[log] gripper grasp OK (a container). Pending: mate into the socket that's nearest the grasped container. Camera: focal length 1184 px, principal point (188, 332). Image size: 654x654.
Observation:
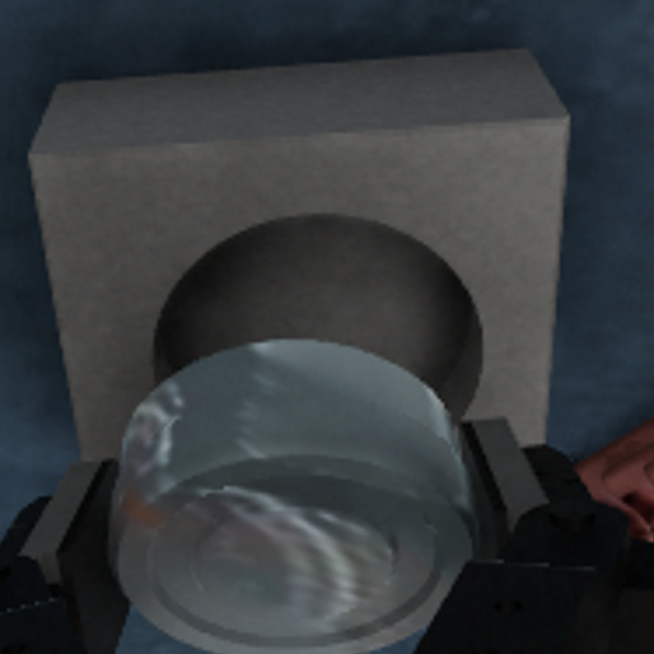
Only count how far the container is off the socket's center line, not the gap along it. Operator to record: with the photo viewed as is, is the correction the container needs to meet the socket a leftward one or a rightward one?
Rightward
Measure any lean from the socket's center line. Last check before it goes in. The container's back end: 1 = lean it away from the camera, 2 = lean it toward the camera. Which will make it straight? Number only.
2
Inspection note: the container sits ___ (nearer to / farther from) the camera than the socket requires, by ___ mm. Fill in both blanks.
Farther from, 5.8 mm
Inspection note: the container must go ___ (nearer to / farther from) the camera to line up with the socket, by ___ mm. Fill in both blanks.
Nearer to, 5.8 mm
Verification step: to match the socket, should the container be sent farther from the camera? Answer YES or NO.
NO
